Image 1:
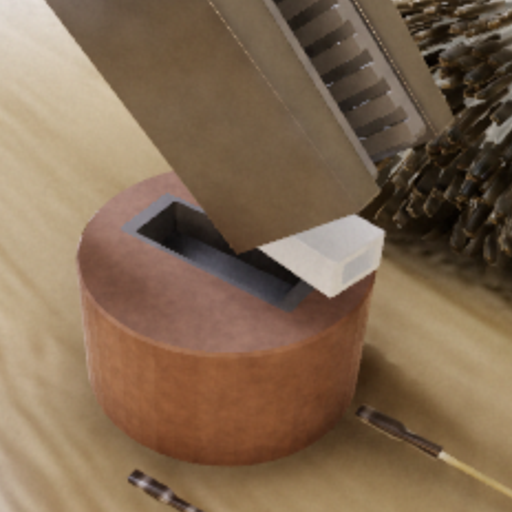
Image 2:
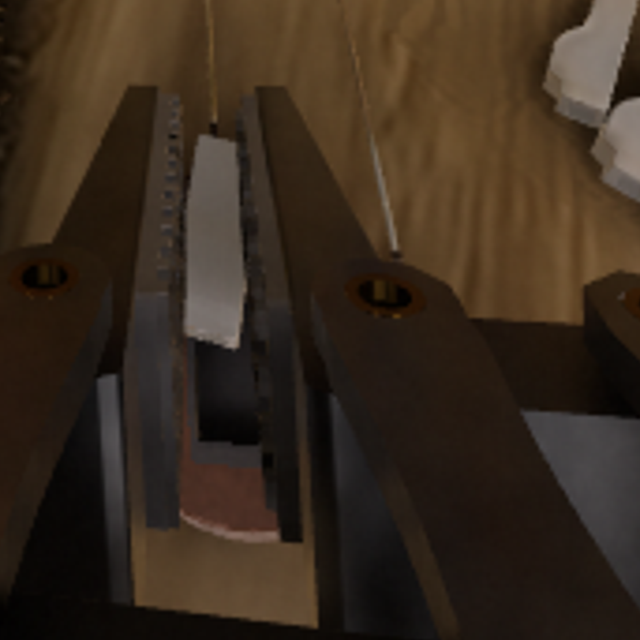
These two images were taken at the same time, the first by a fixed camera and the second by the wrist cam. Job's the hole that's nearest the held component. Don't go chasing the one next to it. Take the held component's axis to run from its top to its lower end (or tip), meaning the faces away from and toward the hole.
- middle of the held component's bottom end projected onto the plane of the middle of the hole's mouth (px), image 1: (282, 271)
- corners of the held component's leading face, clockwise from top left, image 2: (200, 148), (262, 162), (237, 350), (168, 329)
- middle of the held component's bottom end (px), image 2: (217, 242)

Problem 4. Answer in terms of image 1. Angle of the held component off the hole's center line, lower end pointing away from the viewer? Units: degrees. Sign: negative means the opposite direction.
1
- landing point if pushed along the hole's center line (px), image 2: (219, 254)

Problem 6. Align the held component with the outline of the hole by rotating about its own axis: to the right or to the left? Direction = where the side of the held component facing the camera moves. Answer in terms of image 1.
right

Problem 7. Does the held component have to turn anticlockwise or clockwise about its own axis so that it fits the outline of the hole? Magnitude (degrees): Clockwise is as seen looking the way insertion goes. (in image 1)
anticlockwise, 12 degrees
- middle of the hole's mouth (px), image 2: (228, 330)

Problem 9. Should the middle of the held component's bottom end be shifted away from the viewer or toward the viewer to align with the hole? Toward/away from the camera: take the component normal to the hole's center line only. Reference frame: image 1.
away

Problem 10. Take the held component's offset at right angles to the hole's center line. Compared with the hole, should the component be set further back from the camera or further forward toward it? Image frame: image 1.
Further back

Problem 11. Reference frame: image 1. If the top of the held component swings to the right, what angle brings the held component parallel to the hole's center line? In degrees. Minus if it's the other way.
1
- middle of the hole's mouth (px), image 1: (222, 247)
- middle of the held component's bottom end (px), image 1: (285, 237)
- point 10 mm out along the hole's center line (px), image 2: (226, 315)

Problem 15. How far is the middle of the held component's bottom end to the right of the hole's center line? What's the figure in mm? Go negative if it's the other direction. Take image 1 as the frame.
9

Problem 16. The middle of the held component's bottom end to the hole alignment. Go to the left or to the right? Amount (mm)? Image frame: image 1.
left, 9 mm
